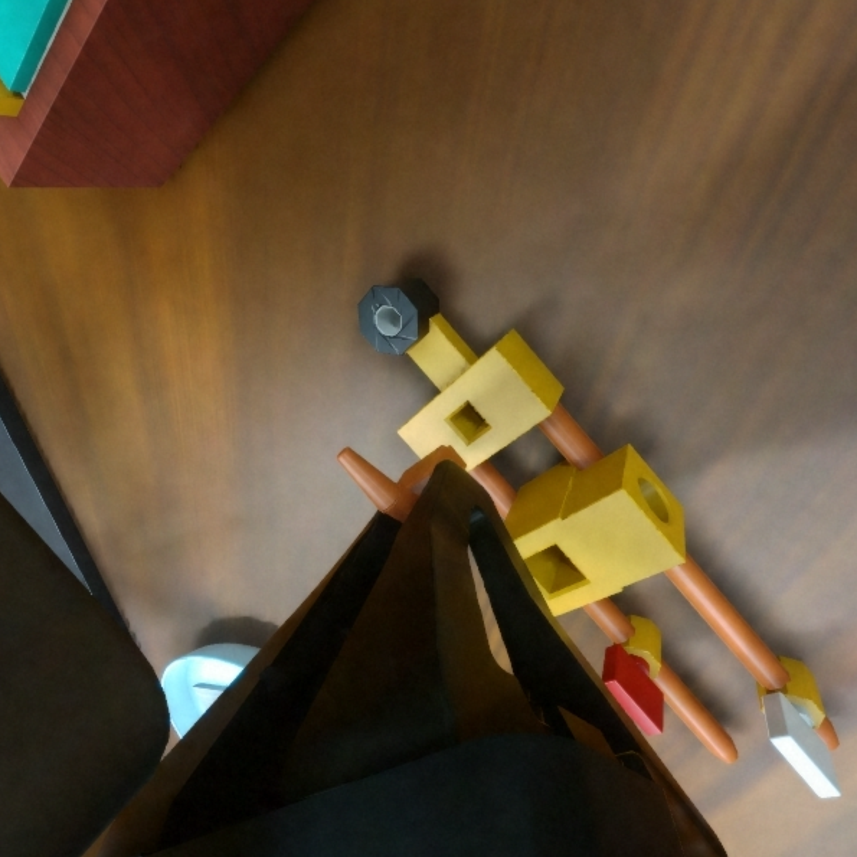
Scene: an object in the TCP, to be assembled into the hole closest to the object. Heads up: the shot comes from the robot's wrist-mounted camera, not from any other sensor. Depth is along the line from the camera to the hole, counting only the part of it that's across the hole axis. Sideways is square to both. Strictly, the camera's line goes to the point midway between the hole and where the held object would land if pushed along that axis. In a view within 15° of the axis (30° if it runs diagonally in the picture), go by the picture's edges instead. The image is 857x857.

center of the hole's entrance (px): (467, 423)
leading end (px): (450, 457)
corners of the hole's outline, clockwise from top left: (446, 420), (468, 402), (489, 427), (467, 444)
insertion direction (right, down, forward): [0.39, -0.43, 0.82]
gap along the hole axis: 6.4 mm
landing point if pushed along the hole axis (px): (458, 448)

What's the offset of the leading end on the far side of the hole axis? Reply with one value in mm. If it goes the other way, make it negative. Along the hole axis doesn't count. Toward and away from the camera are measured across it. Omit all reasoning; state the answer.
8.9

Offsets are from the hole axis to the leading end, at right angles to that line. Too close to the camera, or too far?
Too far.

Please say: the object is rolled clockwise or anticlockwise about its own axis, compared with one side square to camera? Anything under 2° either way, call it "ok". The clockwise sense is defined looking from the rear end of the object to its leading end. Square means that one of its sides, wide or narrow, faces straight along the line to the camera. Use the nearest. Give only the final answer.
clockwise
